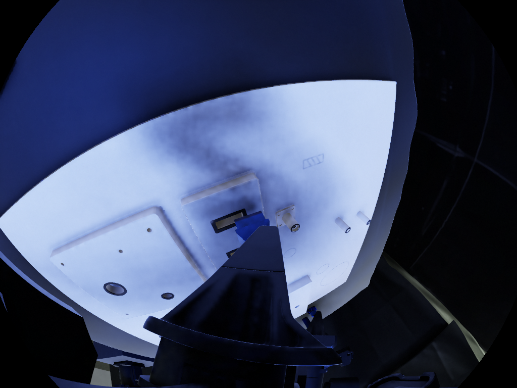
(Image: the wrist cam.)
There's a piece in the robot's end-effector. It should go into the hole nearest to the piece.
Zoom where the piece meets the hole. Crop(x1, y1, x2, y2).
crop(200, 170, 310, 280)
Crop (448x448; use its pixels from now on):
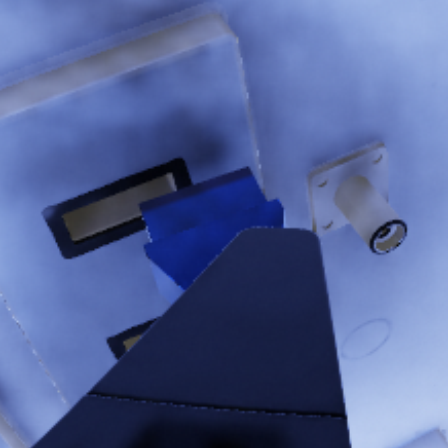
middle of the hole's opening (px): (122, 209)
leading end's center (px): (197, 198)
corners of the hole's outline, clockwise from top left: (60, 214), (172, 171), (181, 203), (74, 246)
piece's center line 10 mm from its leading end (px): (216, 243)
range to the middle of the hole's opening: 12.9 cm
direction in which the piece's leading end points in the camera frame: [-0.33, -0.60, 0.73]
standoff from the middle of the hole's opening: 6 mm
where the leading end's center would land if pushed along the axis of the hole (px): (185, 177)

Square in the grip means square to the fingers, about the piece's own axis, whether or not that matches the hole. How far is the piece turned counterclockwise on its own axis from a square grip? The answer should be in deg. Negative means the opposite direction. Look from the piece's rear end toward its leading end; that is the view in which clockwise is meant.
0

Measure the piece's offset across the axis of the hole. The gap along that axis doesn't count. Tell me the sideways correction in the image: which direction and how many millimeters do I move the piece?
Left, 12 mm

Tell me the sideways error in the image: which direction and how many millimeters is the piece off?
Right, 12 mm

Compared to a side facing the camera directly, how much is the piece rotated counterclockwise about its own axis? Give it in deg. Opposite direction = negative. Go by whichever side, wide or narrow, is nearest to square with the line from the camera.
-6
